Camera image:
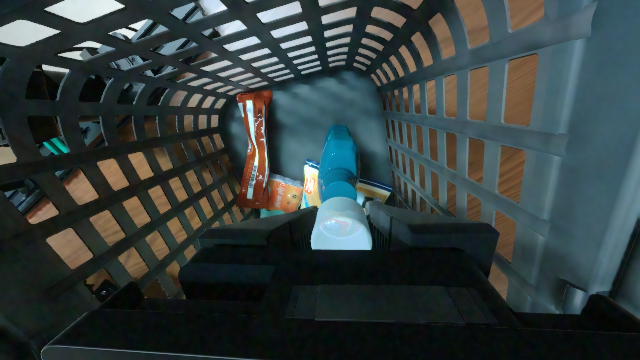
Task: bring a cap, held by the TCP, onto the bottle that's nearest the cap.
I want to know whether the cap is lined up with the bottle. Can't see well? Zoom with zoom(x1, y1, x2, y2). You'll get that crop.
zoom(290, 160, 410, 280)
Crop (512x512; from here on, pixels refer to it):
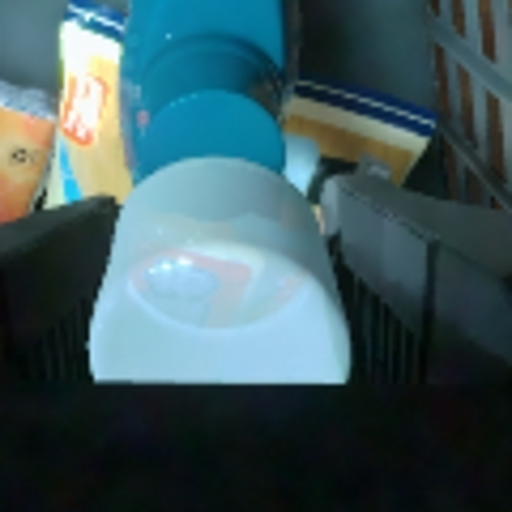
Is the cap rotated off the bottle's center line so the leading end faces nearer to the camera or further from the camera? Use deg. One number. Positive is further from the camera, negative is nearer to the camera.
0
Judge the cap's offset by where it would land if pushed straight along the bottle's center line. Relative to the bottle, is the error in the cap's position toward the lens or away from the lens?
Away from the lens
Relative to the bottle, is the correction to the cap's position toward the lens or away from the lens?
Toward the lens
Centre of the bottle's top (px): [212, 160]
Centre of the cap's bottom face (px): [215, 249]
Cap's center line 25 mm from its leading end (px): [218, 355]
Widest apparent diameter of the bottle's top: 147 px
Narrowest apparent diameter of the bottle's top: 131 px
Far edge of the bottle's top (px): [215, 224]
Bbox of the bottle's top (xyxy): [139, 92, 286, 224]
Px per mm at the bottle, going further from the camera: 5.1
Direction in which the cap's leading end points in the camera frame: [0.08, -0.37, 0.93]
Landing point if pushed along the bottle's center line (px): [212, 186]
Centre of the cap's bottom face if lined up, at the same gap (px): [215, 220]
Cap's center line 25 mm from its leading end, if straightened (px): [221, 356]
